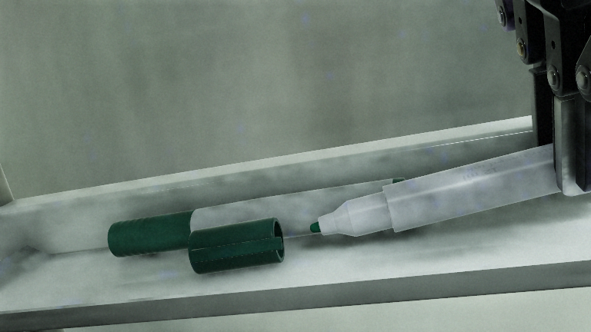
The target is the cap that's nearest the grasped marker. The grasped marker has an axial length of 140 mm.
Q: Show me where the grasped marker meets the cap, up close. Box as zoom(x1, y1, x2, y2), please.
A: zoom(230, 130, 390, 290)
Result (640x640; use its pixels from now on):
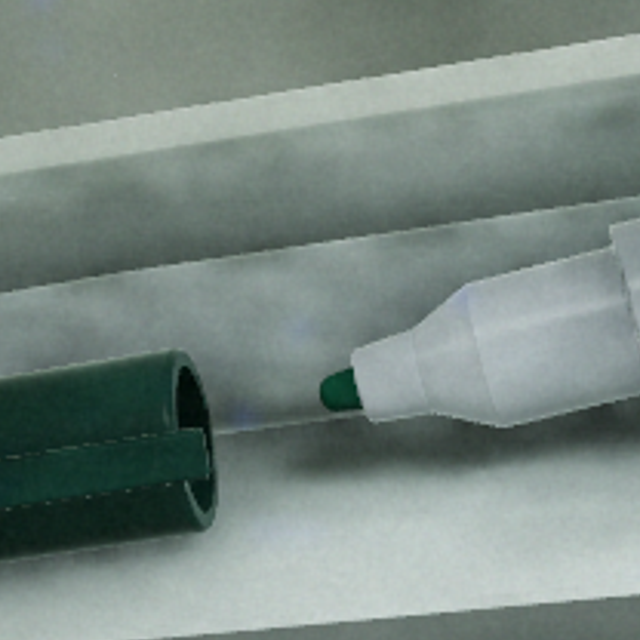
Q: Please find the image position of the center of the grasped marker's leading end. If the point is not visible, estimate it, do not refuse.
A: (320, 396)
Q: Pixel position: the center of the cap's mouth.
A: (195, 438)
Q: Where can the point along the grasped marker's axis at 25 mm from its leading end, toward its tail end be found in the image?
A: (579, 331)
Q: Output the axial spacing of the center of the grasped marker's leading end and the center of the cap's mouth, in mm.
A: 12.2 mm
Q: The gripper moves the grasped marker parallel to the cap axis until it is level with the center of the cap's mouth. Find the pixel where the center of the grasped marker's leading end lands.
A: (195, 416)
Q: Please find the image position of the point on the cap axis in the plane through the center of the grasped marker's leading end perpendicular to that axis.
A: (322, 418)
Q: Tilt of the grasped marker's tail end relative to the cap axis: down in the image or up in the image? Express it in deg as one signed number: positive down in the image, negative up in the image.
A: -5
